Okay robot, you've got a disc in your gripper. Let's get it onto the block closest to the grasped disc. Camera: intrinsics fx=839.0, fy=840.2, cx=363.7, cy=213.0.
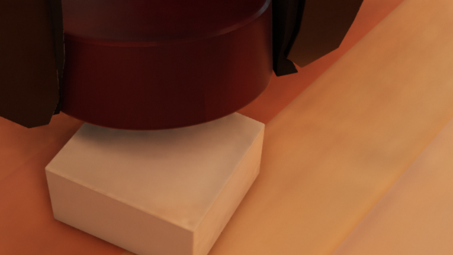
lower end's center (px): [161, 78]
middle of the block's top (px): [160, 144]
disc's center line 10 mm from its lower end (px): [154, 26]
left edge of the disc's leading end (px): [44, 85]
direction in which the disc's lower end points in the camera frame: [-0.03, 0.82, 0.58]
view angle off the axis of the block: 41 degrees
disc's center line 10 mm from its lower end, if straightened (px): [160, 36]
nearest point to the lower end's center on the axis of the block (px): [159, 108]
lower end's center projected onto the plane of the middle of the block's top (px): [161, 115]

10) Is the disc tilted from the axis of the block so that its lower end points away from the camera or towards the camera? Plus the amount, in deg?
18 degrees towards

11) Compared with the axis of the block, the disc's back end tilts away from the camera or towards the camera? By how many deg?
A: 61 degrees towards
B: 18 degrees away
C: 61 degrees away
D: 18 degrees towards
B

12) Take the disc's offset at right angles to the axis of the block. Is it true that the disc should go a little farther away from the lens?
No

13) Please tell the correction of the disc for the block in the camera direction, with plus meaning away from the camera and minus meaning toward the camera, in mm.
-7.4 mm

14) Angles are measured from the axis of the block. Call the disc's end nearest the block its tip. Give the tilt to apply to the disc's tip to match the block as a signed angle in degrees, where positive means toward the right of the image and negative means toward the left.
-5°

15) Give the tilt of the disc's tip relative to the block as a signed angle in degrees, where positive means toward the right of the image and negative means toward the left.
+5°

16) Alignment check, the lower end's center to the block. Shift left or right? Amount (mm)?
0.4 mm left

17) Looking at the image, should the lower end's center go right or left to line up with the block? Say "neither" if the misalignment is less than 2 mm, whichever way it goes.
neither
